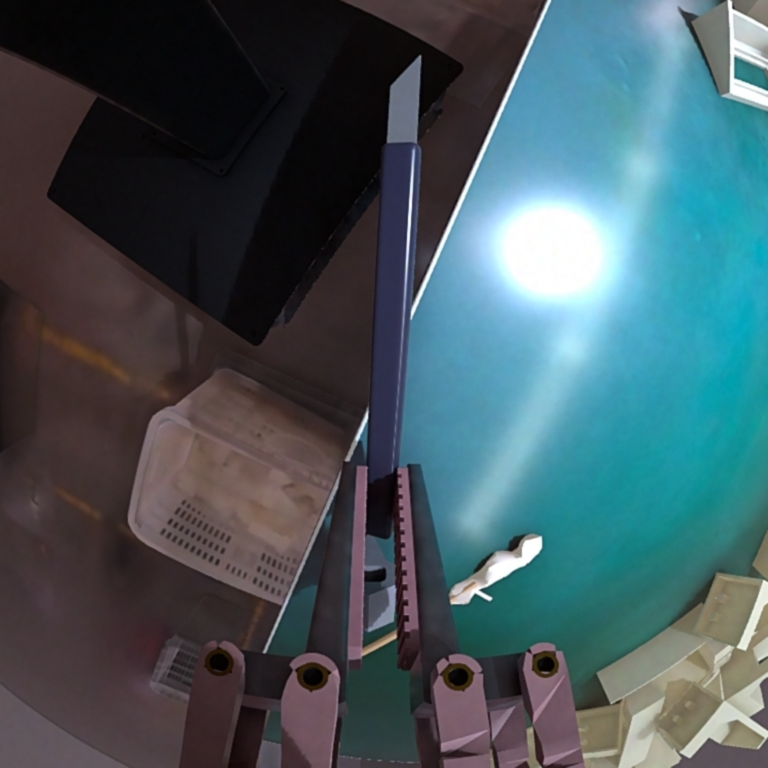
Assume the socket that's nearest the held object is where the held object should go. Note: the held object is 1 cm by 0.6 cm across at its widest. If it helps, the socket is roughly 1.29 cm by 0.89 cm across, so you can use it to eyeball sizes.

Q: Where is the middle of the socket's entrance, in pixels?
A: [369, 573]

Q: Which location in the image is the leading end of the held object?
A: [378, 534]

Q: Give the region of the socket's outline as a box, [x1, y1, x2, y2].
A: [352, 565, 386, 582]

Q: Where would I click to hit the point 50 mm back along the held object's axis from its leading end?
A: [386, 401]

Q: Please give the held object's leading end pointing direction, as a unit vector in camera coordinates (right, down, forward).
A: [-0.06, 0.95, 0.32]

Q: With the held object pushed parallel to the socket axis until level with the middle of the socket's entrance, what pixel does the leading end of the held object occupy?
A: [376, 574]

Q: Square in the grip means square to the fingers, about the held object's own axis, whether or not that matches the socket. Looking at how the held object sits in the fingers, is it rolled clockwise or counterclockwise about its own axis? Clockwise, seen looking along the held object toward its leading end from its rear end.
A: clockwise

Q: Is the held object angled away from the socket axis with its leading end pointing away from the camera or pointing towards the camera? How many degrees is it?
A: away, 2 degrees

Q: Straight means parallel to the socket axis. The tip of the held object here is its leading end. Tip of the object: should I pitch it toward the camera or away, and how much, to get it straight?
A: Toward, 2°

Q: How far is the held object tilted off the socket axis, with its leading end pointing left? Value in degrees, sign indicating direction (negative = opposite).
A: 1

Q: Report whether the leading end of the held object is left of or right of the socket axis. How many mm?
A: right, 2.8 mm

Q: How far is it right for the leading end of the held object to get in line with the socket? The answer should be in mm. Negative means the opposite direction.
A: -2.8

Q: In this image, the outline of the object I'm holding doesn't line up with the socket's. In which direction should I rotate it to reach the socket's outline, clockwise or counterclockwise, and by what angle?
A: Counterclockwise, 21°.

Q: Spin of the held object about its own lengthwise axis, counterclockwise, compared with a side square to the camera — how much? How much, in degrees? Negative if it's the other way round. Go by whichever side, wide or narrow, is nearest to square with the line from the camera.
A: -19

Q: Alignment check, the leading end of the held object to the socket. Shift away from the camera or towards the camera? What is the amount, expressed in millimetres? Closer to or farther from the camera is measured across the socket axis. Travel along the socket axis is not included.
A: away, 0.1 mm
